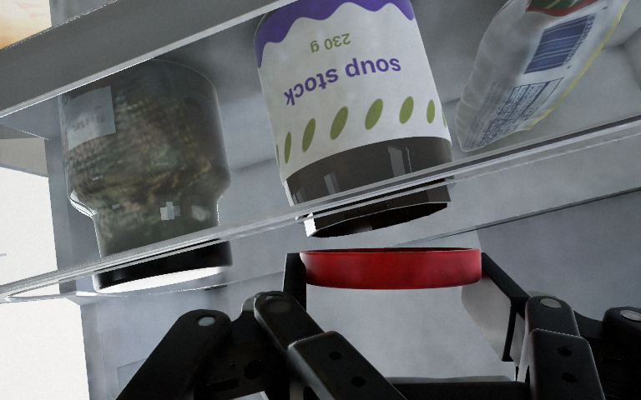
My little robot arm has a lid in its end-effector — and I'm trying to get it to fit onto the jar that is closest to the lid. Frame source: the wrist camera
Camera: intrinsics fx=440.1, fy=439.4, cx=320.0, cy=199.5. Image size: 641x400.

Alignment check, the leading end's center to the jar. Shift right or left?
Left
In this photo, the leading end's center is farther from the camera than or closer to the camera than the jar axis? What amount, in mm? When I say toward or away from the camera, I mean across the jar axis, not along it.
Can't tell exactly from this view: somewhere between 13 mm closer and 2 mm farther. I'd look again from closer, or from another side.
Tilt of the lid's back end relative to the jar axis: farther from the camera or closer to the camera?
Farther
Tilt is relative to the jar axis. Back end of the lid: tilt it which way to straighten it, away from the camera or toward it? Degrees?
Toward the camera, 4°
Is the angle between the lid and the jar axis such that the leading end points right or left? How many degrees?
Right, 11°
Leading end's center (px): (387, 249)
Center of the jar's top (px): (379, 222)
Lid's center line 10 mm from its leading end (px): (388, 277)
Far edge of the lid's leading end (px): (387, 247)
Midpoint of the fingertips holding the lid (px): (382, 271)
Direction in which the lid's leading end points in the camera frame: [-0.02, -1.00, 0.09]
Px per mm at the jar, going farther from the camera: 0.3
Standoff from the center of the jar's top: 12 mm
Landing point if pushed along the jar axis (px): (380, 218)
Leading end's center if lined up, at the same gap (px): (385, 251)
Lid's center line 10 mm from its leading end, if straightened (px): (393, 276)
